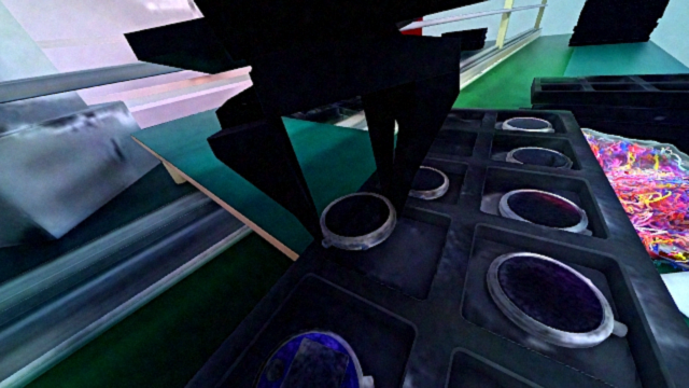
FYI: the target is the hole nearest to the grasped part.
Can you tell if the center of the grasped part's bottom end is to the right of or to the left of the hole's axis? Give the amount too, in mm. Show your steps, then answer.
Lower end at (358, 223), hole at (390, 235)
Gap along the axis ≈ 11.0 mm
Pushed straight in, it lands at (359, 235)
Its miss has a component of 30.1 px left
Scale that way ≈ 1.6 px/mm
Offset = 30.1 / 1.6 = 18.8 mm
Final answer: left, 18.8 mm

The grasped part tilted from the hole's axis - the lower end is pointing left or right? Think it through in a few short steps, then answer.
Lower end at (358, 223)
10 mm back along its center line: (355, 210)
If it were straight, that would be at (357, 210)
The difference has a component of 1.3 px left
At about 1.72 px/mm, that's 1.3 / 1.72 = 0.8 mm
Its tail end leans asin(0.8 / 10) = 5° that way, so its lower end points right
Final answer: right

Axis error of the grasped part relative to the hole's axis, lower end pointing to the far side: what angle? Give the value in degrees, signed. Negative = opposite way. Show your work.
Lower end at (358, 223)
10 mm back along its center line: (355, 210)
If it were straight, that would be at (357, 210)
The difference has a component of 0.2 px to the far side
At about 1.11 px/mm, that's 0.2 / 1.11 = 0.2 mm
Its tail end leans asin(0.2 / 10) = 1° that way, so its lower end points to the near side
Final answer: -1
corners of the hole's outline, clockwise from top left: (368, 195), (453, 216), (426, 303), (319, 256)
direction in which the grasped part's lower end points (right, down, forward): [0.20, 0.81, 0.55]
